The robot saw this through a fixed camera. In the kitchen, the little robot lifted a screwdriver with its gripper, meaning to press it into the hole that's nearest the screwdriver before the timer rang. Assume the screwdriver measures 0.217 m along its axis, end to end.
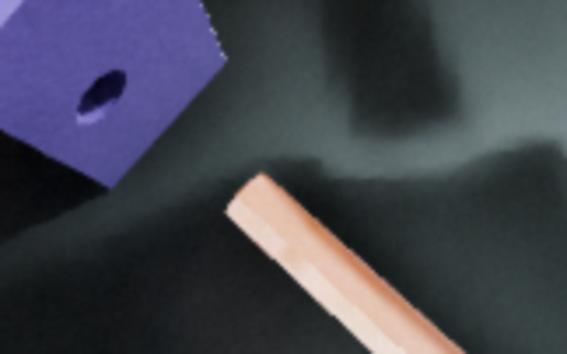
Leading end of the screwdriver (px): [244, 193]
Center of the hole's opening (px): [101, 97]
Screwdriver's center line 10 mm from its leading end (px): [313, 256]
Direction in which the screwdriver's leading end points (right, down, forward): [-0.66, -0.68, 0.34]
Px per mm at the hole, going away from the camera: 3.8
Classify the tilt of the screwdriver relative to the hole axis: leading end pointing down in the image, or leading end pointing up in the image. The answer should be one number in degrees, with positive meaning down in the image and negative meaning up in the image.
-1
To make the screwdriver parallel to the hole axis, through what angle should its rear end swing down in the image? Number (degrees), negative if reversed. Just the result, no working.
-1
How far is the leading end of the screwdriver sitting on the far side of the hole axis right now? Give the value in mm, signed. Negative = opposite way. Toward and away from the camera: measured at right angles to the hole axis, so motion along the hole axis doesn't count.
2.9
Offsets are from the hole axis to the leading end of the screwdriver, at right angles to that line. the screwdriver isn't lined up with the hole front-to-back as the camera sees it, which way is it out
back, away from the camera
